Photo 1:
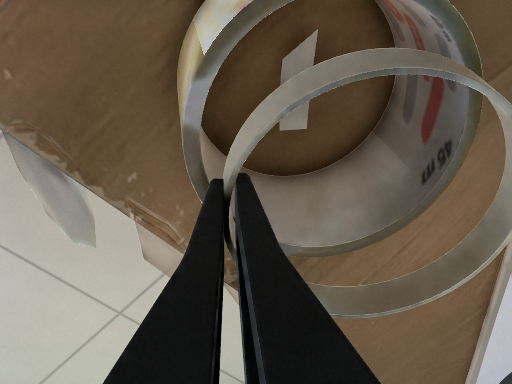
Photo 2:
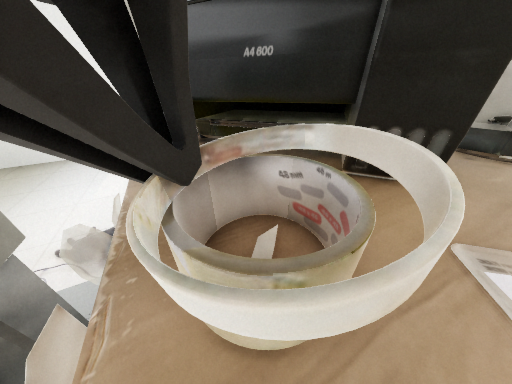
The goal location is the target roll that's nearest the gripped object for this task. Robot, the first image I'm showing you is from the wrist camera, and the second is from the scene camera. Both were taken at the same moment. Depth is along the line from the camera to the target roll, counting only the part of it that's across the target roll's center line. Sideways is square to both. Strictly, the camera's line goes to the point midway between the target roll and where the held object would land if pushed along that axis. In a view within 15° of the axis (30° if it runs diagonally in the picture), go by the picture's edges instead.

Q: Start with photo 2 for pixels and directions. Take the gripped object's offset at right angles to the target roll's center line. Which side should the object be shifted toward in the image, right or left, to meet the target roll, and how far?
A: Left, 4 mm
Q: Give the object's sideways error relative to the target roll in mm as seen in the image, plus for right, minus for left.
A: +4 mm
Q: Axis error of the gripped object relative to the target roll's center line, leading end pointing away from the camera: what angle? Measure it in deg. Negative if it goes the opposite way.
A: 3
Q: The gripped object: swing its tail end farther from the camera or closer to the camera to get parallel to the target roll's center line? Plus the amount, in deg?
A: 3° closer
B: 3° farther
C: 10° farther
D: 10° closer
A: B
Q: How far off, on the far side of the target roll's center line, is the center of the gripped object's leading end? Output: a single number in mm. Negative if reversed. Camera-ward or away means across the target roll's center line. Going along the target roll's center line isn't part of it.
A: -16
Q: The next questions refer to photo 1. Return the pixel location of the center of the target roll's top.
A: (338, 135)
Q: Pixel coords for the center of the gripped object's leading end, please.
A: (365, 190)
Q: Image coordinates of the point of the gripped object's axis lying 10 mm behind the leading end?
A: (374, 211)
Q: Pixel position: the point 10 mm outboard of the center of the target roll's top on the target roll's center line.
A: (350, 150)
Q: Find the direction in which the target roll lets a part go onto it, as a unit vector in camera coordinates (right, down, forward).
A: [-0.17, -0.50, 0.85]
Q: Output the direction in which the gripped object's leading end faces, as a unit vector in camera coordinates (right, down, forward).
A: [-0.05, -0.58, 0.82]
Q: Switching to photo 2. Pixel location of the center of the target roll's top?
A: (264, 185)
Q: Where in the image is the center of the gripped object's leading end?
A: (275, 191)
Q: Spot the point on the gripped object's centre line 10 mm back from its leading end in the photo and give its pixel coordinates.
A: (272, 167)
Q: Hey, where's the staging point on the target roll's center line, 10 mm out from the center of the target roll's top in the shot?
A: (264, 165)
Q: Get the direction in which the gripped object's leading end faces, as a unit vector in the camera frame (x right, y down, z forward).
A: [0.15, 0.82, 0.55]
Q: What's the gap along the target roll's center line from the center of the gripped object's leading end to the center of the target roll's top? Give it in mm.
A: 7 mm
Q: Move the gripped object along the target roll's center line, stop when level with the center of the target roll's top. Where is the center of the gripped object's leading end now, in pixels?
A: (274, 207)
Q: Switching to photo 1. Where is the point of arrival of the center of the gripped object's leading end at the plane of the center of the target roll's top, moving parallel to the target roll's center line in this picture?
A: (357, 179)
